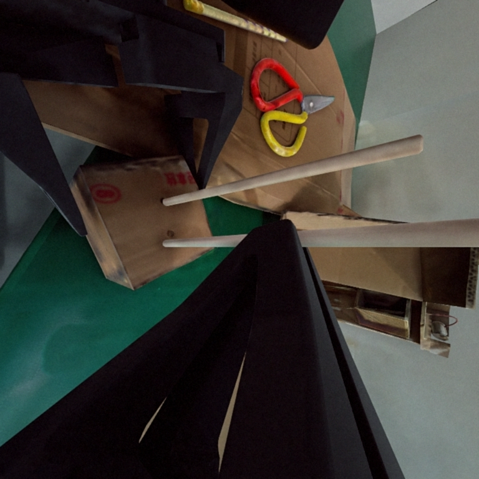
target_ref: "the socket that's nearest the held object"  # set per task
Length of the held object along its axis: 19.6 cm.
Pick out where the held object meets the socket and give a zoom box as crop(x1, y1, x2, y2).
crop(110, 200, 210, 300)
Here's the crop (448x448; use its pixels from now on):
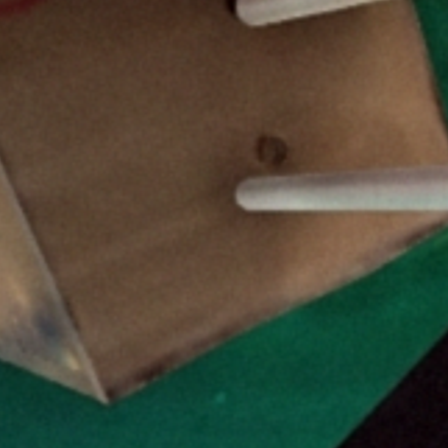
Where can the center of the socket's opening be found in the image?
x=275, y=150
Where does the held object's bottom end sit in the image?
x=249, y=194
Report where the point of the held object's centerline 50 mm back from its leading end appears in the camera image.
x=410, y=188
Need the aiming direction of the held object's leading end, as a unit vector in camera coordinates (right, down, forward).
[-0.64, 0.03, 0.76]
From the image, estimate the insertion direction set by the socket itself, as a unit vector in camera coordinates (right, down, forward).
[-0.71, -0.02, 0.70]
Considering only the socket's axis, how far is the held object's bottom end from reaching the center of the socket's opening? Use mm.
3 mm
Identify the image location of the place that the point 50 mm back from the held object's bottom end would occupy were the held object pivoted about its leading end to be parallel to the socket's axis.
x=443, y=207
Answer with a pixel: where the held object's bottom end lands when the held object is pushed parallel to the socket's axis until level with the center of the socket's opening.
x=240, y=193
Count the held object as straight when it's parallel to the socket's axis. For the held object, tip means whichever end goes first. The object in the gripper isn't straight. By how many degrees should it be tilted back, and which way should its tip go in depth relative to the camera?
5°, tip toward the camera
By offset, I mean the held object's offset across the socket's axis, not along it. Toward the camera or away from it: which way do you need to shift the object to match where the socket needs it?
Away
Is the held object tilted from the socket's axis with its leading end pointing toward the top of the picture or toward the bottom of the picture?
down
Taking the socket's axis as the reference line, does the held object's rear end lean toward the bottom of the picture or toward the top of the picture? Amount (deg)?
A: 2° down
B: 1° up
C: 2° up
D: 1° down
C
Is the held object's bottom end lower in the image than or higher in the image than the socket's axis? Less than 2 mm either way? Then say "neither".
lower
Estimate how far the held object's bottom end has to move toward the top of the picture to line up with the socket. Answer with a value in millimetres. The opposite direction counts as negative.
+7
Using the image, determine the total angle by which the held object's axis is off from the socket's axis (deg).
6°
